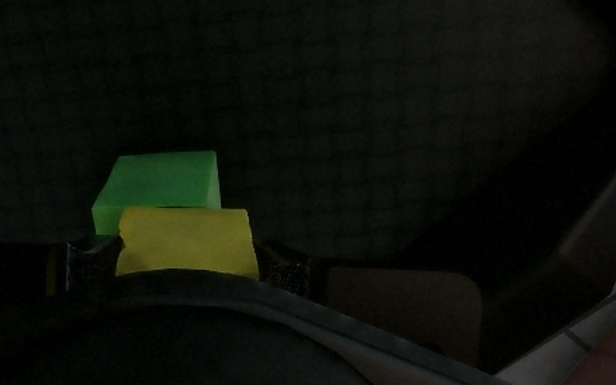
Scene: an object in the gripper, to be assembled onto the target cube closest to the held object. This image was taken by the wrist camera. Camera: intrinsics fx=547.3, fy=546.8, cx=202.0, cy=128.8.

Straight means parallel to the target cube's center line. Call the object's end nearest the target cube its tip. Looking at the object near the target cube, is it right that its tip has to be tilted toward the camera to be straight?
Yes
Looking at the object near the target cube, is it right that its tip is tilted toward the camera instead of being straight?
No
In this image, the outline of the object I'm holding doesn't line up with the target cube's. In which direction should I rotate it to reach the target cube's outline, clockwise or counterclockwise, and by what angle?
Counterclockwise, 7°.
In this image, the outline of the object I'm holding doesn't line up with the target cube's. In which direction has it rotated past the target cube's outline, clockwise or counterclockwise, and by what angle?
Clockwise, 7°.
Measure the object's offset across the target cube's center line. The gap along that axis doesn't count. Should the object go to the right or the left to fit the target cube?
It should go to the left.
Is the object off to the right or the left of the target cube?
It's off to the right.
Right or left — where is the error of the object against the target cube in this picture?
Right
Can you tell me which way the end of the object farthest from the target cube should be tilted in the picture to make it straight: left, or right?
Left
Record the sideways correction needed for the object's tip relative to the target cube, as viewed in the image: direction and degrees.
Right, 4°
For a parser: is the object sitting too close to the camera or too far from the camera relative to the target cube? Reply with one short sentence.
It is too close to the camera.
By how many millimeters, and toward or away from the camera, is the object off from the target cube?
4.5 mm toward the camera.
